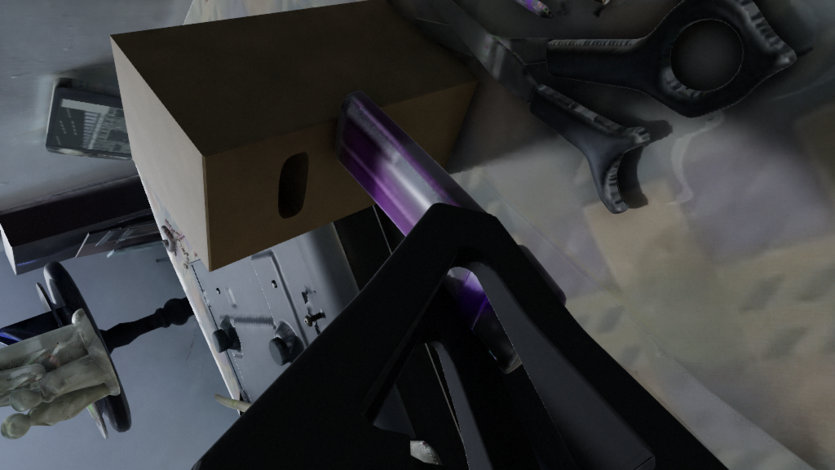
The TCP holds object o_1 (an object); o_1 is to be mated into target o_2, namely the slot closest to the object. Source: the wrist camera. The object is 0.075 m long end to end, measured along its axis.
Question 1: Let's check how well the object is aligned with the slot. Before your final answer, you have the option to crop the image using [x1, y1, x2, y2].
[190, 0, 550, 360]
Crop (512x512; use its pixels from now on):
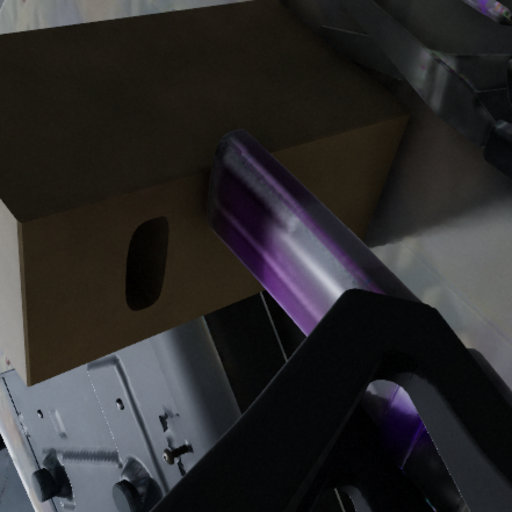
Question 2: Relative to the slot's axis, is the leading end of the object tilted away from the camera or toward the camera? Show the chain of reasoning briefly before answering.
Leading end at (224, 180)
30 mm back along its center line: (316, 282)
If it were straight, that would be at (323, 281)
The difference has a component of 4.3 px toward the camera
At about 2.63 px/mm, that's 4.3 / 2.63 = 1.6 mm
Its rear end leans asin(1.6 / 30) = 3° that way, so its leading end points away from the camera
Answer: Away
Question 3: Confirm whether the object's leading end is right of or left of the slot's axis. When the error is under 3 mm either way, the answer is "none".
Right
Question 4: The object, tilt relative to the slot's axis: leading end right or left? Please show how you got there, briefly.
Leading end at (224, 180)
30 mm back along its center line: (316, 282)
If it were straight, that would be at (323, 281)
The difference has a component of 6.6 px left
At about 5.77 px/mm, that's 6.6 / 5.77 = 1.1 mm
Its rear end leans asin(1.1 / 30) = 2° that way, so its leading end points right
Answer: Right
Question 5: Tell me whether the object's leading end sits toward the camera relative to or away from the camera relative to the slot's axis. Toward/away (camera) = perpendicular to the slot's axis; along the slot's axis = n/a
Toward
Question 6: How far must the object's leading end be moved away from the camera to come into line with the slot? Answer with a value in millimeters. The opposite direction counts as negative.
+6.1
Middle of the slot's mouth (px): (146, 267)
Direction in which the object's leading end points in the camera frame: [-0.59, -0.67, 0.45]
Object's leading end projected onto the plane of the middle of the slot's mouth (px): (219, 175)
